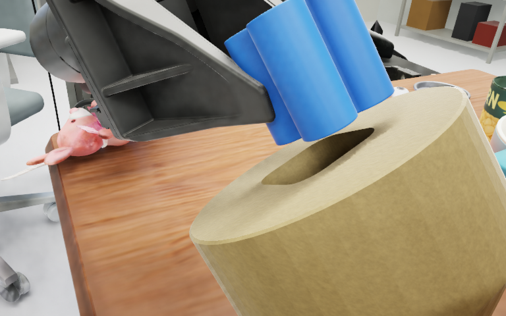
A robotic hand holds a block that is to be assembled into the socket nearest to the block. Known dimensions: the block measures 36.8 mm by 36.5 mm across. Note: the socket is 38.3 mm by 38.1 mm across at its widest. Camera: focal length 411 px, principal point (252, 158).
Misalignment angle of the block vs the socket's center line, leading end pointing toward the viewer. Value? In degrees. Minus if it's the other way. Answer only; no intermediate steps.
-2

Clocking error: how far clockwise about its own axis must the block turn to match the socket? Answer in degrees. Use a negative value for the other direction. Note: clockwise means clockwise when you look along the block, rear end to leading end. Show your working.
Across its leading end, its midline runs from (294, 144) to (367, 95)
Matched to the socket, that would run from (293, 144) to (368, 95)
So it's rolled about 2° anticlockwise
Final answer: +2

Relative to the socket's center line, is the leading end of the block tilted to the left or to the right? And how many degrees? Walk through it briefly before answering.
Leading end at (332, 118)
30 mm back along its center line: (294, 38)
If it were straight, that would be at (291, 40)
The difference has a component of 2.8 px to the right
At about 3.08 px/mm, that's 2.8 / 3.08 = 0.9 mm
Its rear end leans asin(0.9 / 30) = 2° that way, so its leading end points to the left
Final answer: left, 2 degrees

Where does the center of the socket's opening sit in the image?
(314, 156)

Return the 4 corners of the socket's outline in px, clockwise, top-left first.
(252, 184), (323, 136), (386, 124), (302, 184)

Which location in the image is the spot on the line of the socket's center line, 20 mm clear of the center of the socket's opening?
(288, 108)

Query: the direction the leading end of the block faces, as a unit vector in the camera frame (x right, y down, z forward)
[0.46, 0.87, 0.19]

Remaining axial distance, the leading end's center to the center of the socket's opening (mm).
9.8 mm

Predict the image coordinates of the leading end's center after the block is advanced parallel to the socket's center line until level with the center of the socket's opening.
(345, 143)

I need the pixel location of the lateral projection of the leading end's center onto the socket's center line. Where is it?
(301, 133)
